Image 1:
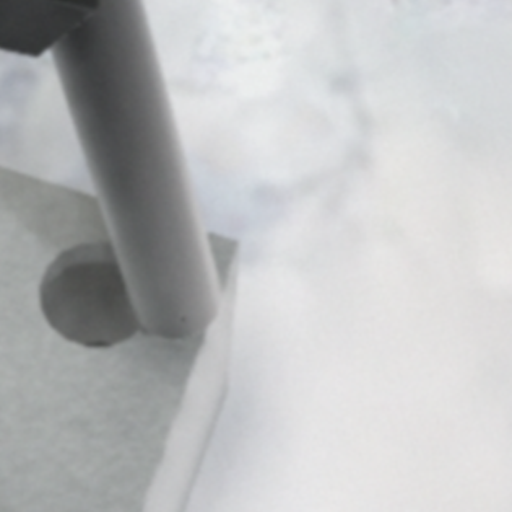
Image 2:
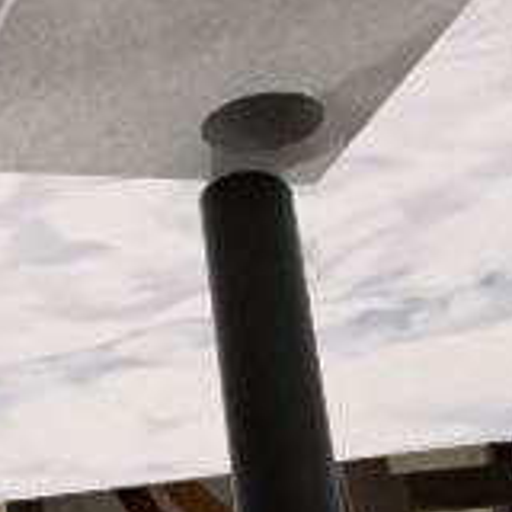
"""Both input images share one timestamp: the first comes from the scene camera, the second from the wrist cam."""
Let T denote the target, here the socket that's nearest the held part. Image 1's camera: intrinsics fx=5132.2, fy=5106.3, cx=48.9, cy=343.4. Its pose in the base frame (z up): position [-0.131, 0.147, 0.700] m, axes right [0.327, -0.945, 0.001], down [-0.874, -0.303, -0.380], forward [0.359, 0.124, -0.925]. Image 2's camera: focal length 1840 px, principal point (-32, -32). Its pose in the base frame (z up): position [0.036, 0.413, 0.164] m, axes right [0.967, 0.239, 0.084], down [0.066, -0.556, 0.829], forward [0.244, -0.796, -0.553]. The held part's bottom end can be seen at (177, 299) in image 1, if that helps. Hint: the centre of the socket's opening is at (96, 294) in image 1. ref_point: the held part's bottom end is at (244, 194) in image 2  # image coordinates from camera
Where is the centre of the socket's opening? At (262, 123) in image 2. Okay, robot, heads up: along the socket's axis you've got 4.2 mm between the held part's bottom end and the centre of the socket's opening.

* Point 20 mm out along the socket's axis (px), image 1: (98, 235)
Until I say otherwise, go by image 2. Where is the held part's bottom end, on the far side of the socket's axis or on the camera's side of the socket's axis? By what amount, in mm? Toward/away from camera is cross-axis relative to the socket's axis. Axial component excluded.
10.5 mm to the far side
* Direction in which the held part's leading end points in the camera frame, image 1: [0.12, 0.33, 0.94]
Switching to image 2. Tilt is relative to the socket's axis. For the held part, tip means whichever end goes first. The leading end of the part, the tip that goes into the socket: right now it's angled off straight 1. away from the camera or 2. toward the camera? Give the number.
1
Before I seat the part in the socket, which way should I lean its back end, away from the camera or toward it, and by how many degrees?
Away from the camera, by 7 degrees.
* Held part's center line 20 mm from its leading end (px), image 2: (264, 333)
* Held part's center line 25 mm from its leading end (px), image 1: (158, 235)
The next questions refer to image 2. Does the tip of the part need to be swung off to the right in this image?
No.
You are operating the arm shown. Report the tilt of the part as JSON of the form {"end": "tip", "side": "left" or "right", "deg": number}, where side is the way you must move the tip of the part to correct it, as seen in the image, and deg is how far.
{"end": "tip", "side": "left", "deg": 2}
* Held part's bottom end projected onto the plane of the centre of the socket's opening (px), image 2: (239, 165)
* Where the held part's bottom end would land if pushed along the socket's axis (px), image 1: (176, 311)
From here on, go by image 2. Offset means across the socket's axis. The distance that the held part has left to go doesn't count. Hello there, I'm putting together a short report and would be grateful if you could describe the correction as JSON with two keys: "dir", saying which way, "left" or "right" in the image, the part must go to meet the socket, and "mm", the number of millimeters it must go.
{"dir": "right", "mm": 3.9}
